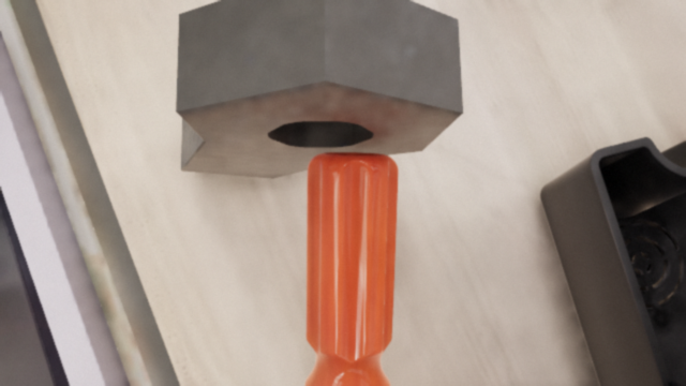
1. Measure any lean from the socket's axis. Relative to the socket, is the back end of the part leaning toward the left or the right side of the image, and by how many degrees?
Toward the left side, 1.9 degrees
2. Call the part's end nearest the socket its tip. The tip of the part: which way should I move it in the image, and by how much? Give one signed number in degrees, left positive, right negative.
1.9°
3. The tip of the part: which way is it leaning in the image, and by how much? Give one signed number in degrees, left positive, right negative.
-1.9°
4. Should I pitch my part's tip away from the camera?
Yes.
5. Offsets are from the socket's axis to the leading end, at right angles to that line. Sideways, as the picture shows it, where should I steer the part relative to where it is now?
Further left
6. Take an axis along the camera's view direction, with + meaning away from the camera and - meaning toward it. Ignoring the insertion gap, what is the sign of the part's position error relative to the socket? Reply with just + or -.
+
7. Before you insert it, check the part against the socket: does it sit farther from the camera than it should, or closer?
Farther
